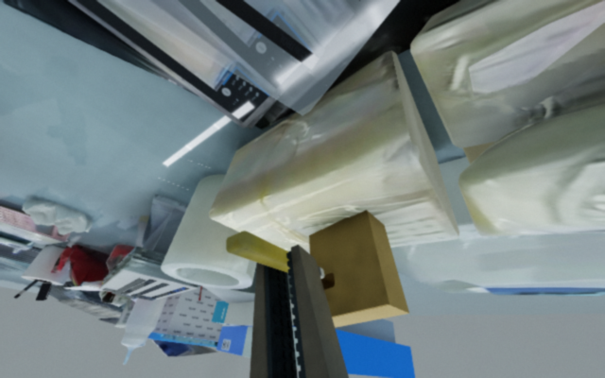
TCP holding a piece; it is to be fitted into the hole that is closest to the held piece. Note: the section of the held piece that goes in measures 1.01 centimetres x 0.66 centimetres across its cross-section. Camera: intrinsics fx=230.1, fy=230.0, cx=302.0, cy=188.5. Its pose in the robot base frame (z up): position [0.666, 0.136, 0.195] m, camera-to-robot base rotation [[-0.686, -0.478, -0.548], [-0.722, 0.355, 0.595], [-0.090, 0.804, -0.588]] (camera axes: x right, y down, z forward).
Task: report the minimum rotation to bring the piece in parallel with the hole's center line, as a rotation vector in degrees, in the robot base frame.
[0, 8, 18]
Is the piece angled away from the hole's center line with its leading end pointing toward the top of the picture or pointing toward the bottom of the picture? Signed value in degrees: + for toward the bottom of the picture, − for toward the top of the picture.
-0.3
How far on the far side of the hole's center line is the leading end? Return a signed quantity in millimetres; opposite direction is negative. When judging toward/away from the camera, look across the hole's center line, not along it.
-0.3
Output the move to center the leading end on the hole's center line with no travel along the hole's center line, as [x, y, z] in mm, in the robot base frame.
[0.0, 1.0, 1.5]
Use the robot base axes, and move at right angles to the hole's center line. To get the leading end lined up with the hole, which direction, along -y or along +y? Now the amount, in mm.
+y, 1.0 mm
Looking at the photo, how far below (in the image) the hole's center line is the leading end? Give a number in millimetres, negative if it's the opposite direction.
-1.8
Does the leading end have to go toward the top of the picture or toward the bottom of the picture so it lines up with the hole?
down
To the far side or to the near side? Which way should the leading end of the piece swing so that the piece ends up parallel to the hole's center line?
near side
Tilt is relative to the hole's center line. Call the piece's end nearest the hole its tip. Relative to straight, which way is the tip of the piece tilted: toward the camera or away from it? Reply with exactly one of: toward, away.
away
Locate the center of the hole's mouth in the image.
[326, 281]
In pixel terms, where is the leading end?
[318, 275]
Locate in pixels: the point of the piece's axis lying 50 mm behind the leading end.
[279, 259]
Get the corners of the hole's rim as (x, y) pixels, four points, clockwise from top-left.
[318, 277], [333, 271], [335, 286], [319, 291]
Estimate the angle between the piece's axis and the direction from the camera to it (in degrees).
24.3 degrees
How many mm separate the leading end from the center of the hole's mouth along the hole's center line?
10.4 mm
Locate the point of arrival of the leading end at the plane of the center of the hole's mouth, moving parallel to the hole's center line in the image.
[327, 279]
